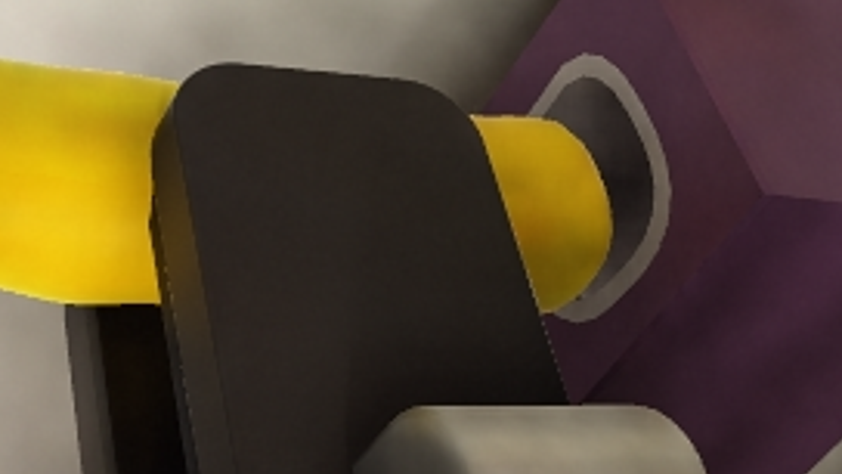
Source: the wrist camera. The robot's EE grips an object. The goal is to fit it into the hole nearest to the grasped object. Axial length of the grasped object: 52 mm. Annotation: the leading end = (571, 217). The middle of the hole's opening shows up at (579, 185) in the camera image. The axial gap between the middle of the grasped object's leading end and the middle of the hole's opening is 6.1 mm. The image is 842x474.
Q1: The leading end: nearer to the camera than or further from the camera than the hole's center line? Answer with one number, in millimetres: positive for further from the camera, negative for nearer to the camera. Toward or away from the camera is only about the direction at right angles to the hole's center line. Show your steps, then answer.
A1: Leading end at (571, 217), hole at (579, 185)
Gap along the axis ≈ 6.1 mm
Pushed straight in, it lands at (634, 223)
Its miss has a component of 57.4 px nearer to the camera
Scale that way ≈ 7.74 px/mm
Offset = 57.4 / 7.74 = 7.4 mm
Answer: -7.4
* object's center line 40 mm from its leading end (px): (62, 175)
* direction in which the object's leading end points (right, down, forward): [0.85, 0.15, 0.51]
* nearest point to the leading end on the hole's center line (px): (519, 179)
